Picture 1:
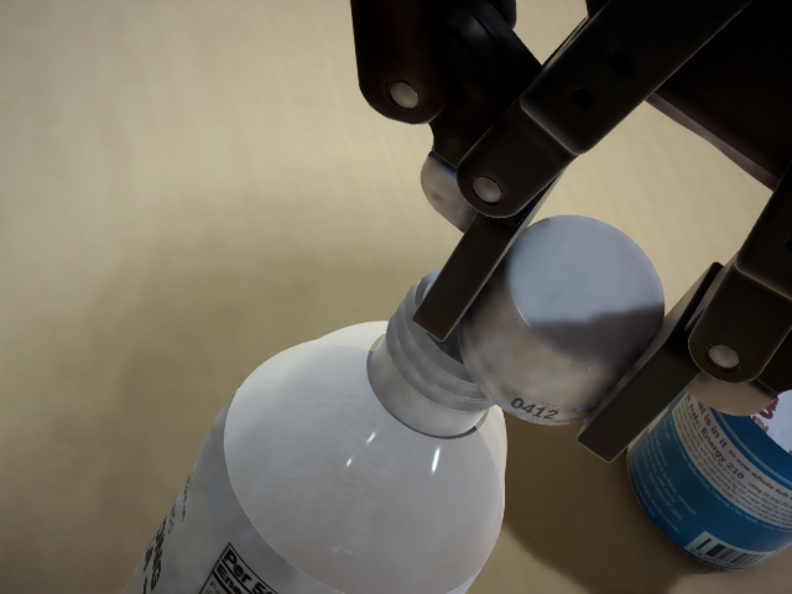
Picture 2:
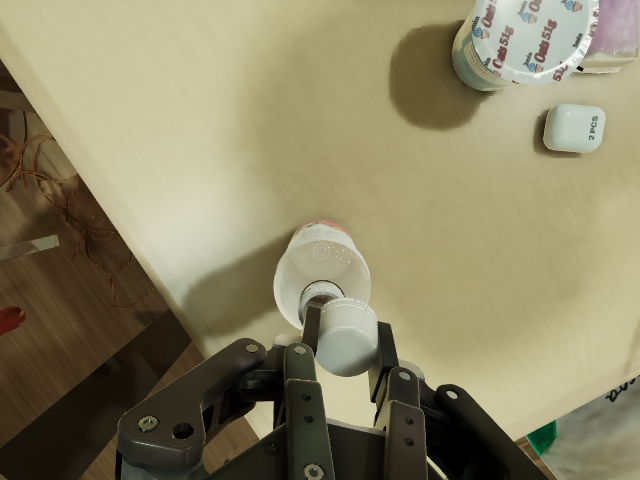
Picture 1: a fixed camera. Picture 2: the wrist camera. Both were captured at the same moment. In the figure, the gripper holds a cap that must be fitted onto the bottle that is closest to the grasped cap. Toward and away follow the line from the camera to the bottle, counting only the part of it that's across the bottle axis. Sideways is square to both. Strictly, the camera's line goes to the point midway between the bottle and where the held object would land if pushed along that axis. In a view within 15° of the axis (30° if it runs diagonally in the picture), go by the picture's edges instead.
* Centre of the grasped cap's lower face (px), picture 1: [540, 344]
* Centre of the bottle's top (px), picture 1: [475, 318]
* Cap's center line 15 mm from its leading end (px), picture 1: [569, 308]
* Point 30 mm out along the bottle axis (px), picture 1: [551, 214]
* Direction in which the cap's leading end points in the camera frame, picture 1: [-0.25, 0.46, 0.85]
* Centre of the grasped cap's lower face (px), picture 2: [346, 323]
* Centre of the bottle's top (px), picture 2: [322, 314]
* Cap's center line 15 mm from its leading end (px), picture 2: [345, 342]
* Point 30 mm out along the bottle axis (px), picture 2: [323, 336]
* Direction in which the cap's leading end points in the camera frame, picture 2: [0.08, -0.40, 0.91]
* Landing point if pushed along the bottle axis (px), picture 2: [345, 320]
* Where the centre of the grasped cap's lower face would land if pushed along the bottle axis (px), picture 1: [528, 359]

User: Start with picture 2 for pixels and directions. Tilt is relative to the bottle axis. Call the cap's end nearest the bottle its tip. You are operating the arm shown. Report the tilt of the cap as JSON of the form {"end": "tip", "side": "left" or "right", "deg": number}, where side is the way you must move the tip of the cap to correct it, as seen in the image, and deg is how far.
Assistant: {"end": "tip", "side": "left", "deg": 6}

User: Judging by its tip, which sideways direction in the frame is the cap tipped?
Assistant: Right

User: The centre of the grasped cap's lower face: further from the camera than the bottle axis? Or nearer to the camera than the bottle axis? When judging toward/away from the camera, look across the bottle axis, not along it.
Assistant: Further

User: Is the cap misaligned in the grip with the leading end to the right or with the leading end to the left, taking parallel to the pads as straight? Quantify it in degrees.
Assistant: 0 degrees

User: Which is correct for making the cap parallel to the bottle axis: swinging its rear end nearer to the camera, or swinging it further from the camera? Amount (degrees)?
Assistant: 15 degrees nearer

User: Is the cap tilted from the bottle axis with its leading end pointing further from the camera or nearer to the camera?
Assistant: Nearer
